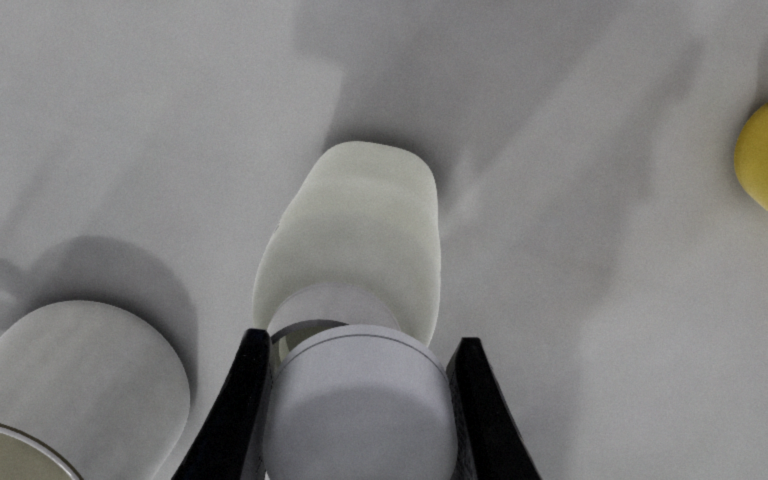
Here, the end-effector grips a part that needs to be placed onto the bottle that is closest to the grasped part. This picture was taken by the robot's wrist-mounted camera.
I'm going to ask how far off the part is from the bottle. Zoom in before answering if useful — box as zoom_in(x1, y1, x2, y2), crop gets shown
zoom_in(180, 70, 590, 480)
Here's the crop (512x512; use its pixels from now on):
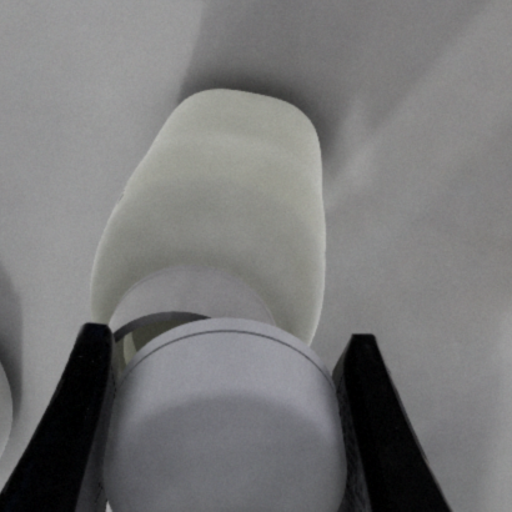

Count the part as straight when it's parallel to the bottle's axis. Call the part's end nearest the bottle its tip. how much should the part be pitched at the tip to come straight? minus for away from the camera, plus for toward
-5°

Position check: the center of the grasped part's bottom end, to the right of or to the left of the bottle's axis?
right
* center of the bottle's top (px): (180, 394)
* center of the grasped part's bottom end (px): (226, 411)
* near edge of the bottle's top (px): (196, 312)
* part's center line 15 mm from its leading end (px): (225, 474)
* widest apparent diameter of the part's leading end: 224 px
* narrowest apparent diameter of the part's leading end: 177 px
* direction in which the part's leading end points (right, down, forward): [-0.03, -0.44, 0.90]
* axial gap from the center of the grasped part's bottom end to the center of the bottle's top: 5 mm
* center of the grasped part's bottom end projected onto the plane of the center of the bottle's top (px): (228, 397)
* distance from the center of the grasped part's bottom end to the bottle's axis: 9 mm
